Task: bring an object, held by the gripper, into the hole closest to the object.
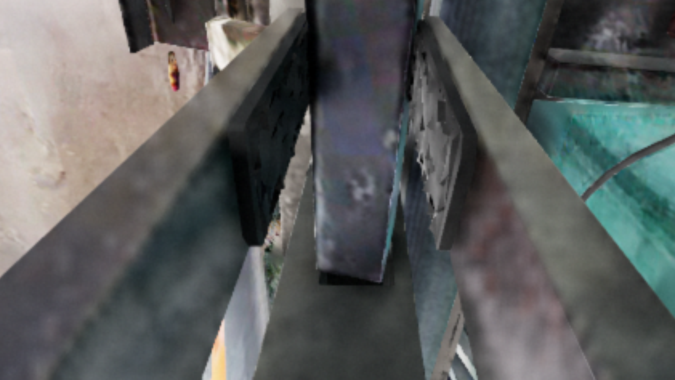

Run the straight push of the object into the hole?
Not yet. Turn the object 13° anticlockwise, as seen from its rear end. Then slide it straight in.
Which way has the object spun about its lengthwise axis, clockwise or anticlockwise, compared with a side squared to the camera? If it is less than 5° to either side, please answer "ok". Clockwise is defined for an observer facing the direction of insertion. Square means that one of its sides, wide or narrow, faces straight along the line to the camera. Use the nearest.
Clockwise
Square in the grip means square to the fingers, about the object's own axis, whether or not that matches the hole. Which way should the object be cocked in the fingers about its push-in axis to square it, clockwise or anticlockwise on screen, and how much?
anticlockwise, 13°
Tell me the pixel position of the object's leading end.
[358, 245]
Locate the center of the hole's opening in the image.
[358, 249]
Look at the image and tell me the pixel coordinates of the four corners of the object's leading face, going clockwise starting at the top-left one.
[340, 214], [394, 224], [381, 285], [315, 271]
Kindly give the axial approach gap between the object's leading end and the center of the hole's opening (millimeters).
1.9
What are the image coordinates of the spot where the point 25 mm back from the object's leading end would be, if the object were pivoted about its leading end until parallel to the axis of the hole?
[362, 188]
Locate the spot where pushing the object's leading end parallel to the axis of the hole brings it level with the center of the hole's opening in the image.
[358, 249]
